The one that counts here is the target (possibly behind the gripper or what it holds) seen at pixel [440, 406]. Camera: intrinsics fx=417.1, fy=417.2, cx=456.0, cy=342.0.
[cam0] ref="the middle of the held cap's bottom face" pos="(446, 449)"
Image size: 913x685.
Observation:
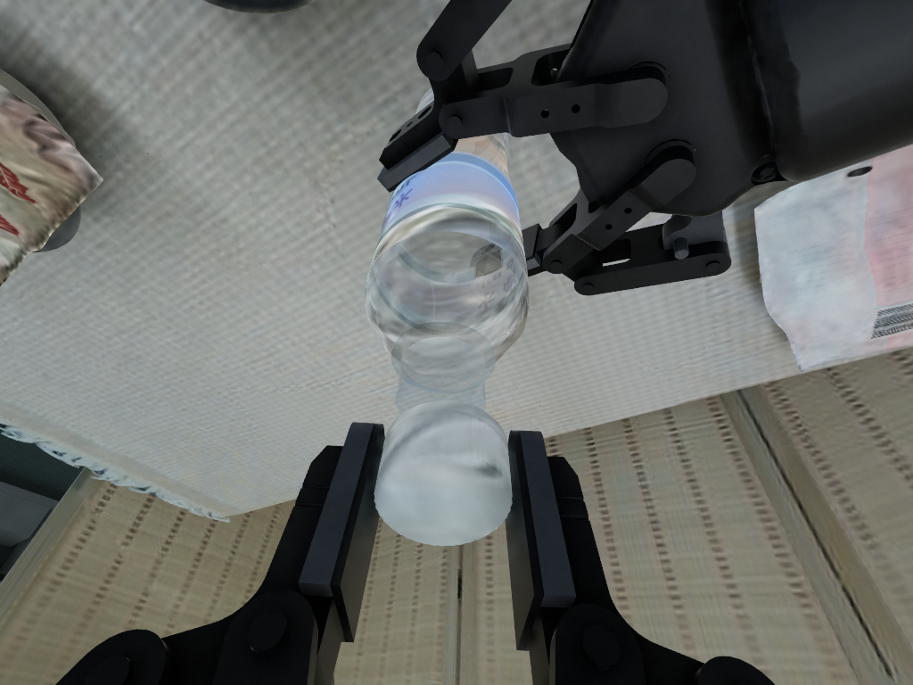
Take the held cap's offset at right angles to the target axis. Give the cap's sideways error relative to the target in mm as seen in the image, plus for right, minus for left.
+2 mm

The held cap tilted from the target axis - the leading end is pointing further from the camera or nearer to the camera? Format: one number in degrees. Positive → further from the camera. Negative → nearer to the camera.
14.7

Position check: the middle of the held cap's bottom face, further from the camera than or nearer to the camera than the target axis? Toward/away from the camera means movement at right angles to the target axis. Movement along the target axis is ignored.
Nearer
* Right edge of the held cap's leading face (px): (508, 452)
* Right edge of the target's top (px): (485, 409)
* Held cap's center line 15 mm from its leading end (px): (444, 500)
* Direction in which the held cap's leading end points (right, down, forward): [0.01, -0.52, 0.86]
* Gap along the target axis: 15 mm
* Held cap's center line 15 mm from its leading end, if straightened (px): (442, 510)
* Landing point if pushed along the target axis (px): (449, 400)
